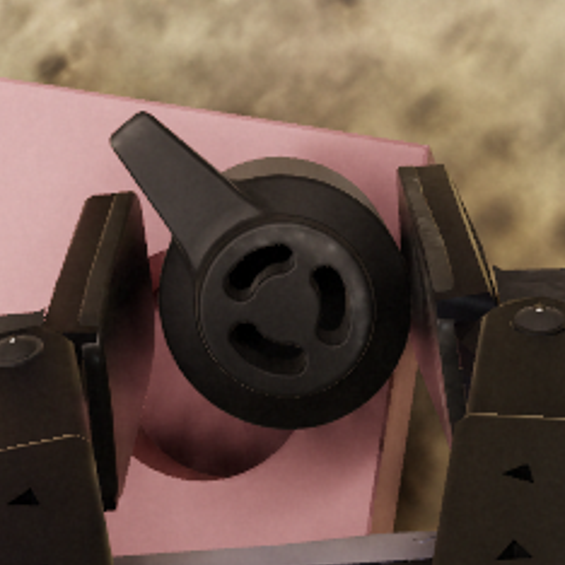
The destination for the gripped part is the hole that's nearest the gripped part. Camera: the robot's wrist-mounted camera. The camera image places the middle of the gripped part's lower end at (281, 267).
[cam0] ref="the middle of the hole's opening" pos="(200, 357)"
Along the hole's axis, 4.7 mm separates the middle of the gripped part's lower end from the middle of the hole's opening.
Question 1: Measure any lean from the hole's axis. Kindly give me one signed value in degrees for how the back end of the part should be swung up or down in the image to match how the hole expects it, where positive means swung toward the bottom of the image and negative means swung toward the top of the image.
-14.1°
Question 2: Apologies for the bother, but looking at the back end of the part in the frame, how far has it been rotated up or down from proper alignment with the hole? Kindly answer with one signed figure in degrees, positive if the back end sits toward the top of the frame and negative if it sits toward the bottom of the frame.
-14.1°
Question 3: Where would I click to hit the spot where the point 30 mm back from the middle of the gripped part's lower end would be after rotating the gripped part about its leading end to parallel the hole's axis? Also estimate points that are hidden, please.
(238, 239)
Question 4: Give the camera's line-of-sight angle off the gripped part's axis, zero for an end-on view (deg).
8.1 degrees
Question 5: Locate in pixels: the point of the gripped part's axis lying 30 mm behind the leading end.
(289, 304)
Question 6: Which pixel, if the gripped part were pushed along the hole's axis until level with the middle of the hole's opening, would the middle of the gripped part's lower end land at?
(287, 271)
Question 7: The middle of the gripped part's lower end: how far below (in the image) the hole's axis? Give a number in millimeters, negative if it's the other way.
-11.5
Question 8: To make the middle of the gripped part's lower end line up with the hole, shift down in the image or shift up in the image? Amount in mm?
down, 11.5 mm
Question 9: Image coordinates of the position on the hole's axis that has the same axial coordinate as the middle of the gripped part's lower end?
(192, 355)
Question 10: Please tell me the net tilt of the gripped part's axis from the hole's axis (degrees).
18.2 degrees
